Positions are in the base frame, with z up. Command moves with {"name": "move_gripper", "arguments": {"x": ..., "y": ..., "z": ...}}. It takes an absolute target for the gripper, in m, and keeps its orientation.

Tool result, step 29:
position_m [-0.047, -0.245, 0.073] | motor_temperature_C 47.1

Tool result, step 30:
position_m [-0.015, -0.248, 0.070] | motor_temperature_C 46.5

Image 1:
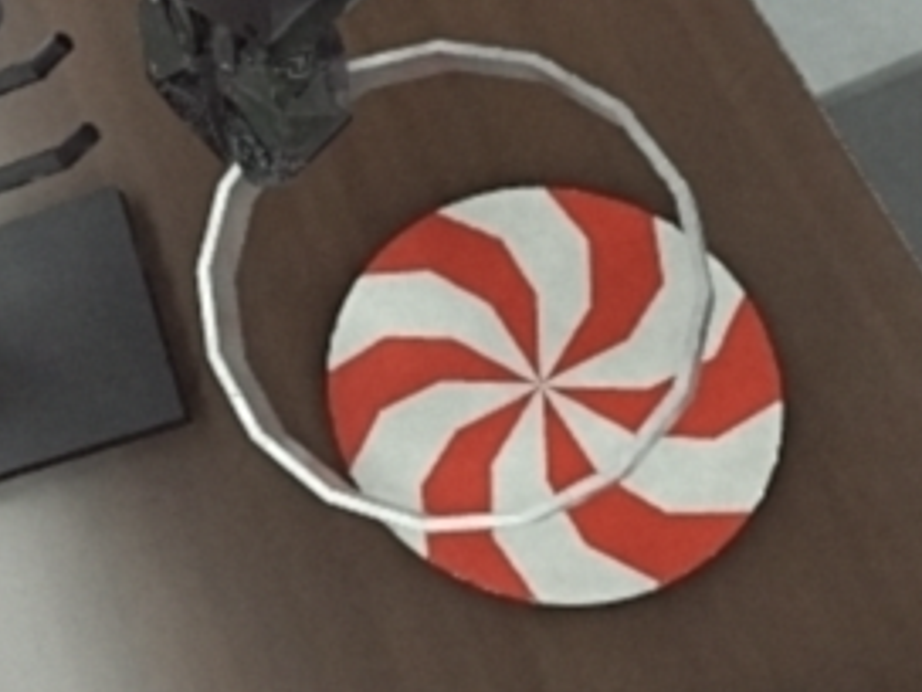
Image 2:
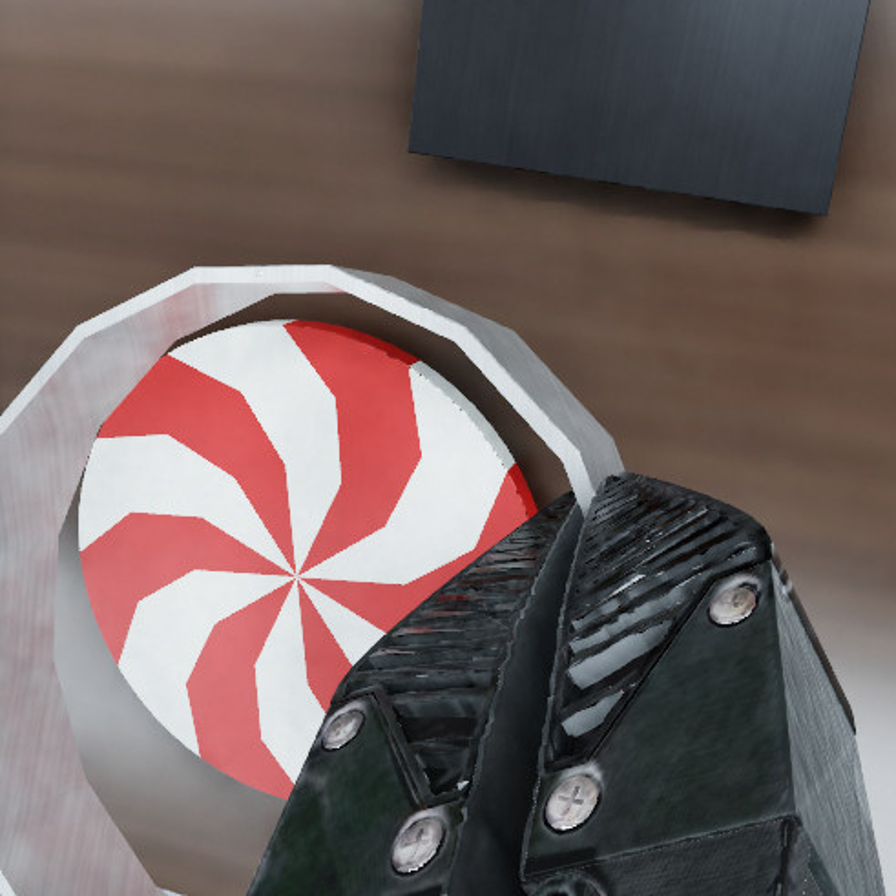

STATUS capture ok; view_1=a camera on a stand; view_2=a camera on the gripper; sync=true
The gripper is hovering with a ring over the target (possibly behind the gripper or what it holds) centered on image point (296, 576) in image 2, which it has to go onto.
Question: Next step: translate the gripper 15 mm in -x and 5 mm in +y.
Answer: {"name": "move_gripper", "arguments": {"x": -0.030, "y": -0.243, "z": 0.070}}

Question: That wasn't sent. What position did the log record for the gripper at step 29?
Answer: [-0.047, -0.245, 0.073]
